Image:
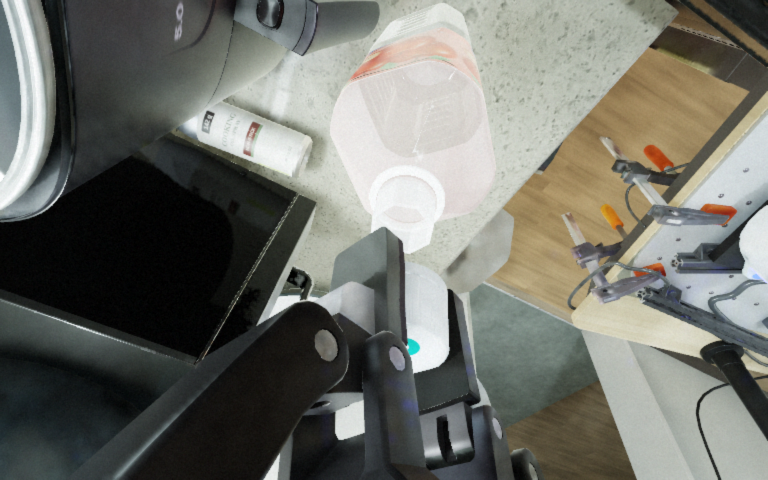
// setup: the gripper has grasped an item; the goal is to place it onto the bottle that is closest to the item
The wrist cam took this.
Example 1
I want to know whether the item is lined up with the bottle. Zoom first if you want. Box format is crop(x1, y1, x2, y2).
crop(290, 200, 510, 420)
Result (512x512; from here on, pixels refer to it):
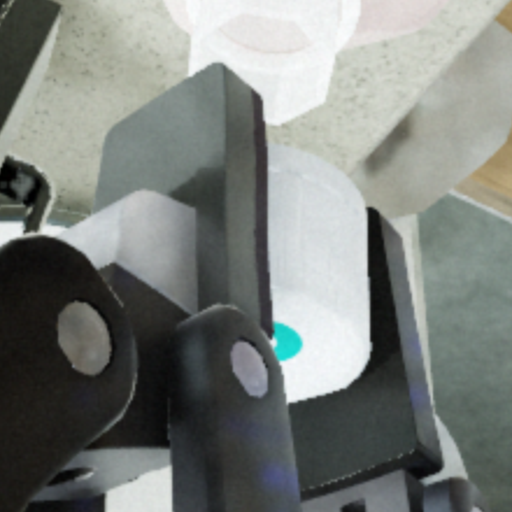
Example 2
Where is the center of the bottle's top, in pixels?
[259, 69]
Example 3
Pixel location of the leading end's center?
[253, 214]
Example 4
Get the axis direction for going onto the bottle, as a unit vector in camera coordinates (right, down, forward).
[0.13, -0.63, 0.77]
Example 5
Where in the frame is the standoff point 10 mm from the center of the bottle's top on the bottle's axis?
[253, 107]
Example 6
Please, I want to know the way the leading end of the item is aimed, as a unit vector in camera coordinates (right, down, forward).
[0.10, -0.70, 0.71]
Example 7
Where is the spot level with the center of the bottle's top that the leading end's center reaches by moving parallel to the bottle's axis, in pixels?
[269, 87]
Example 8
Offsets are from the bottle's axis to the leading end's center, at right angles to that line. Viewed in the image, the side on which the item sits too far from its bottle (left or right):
Right
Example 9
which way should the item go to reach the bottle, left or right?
left
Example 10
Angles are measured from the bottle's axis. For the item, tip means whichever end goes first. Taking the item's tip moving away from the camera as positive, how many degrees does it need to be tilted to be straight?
5°
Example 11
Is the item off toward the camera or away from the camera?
away from the camera
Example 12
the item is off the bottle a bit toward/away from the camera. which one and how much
away, 3.5 mm
